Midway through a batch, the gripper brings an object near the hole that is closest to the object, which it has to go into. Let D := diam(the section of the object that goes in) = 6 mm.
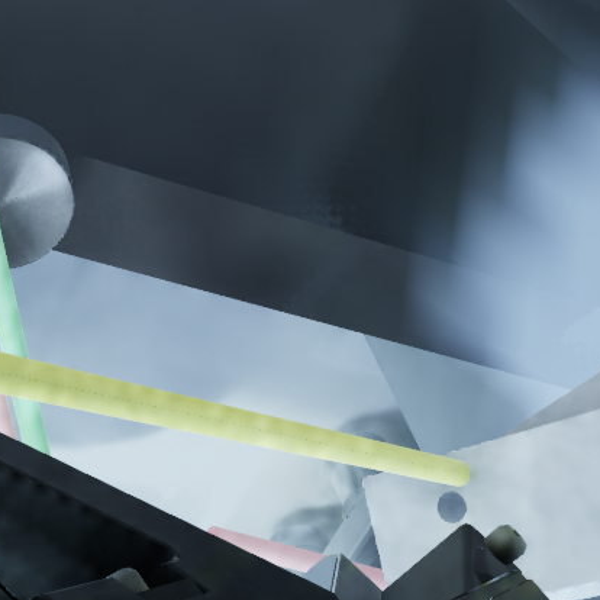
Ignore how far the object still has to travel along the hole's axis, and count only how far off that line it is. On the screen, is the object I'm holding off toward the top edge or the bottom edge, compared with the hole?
top

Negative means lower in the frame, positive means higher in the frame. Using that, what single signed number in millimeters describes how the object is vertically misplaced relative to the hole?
+7.9 mm

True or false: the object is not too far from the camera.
True
